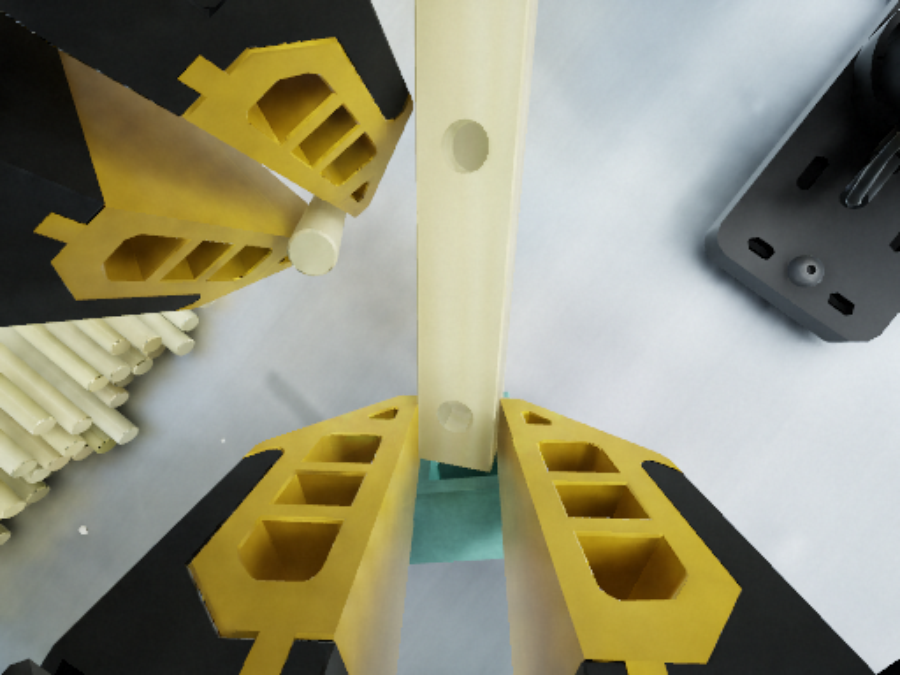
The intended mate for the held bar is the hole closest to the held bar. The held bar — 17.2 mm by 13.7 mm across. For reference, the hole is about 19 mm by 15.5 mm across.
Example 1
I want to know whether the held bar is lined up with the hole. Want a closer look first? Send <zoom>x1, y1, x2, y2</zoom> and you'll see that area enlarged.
<zoom>240, 150, 680, 590</zoom>
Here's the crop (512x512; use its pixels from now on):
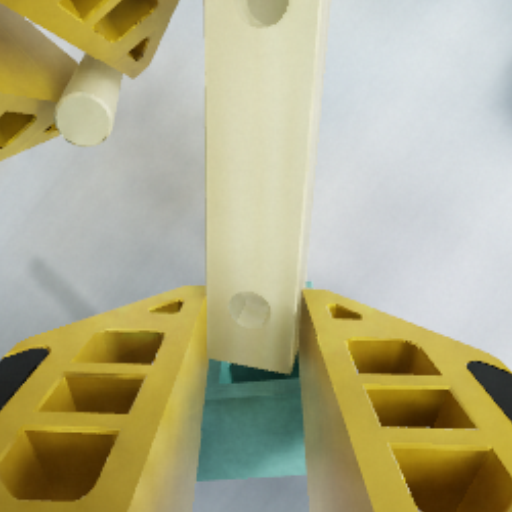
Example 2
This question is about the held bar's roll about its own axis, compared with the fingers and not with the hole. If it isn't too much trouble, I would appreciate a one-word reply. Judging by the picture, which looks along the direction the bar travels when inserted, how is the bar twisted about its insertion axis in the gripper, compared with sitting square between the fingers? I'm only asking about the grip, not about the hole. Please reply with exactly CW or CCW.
CW
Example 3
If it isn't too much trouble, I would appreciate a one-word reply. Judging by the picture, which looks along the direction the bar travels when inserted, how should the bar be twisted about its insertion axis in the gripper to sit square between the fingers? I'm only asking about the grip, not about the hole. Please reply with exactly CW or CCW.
CCW
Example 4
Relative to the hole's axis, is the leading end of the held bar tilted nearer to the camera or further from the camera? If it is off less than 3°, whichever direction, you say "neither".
neither
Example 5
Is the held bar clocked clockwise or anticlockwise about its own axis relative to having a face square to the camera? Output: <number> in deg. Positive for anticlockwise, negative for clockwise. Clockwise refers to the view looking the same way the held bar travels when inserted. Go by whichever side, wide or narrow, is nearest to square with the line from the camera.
-12
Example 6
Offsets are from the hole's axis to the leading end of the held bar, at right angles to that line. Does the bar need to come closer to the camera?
No.
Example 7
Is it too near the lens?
Yes
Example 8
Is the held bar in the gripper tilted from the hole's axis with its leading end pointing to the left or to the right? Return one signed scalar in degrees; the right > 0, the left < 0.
-9
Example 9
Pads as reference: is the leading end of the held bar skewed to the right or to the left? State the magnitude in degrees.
left, 1°
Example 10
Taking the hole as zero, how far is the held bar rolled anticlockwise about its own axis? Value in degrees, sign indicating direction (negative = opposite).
-13
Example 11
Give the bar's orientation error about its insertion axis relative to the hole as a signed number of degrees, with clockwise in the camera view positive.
13°
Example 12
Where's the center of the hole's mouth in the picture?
[261, 356]
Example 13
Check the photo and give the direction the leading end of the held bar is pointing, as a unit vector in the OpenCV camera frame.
[-0.02, 0.91, 0.41]
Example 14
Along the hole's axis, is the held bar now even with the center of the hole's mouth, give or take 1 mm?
no
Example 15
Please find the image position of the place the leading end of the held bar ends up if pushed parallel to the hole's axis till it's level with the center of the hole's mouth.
[261, 384]
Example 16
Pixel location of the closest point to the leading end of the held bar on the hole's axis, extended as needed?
[255, 319]
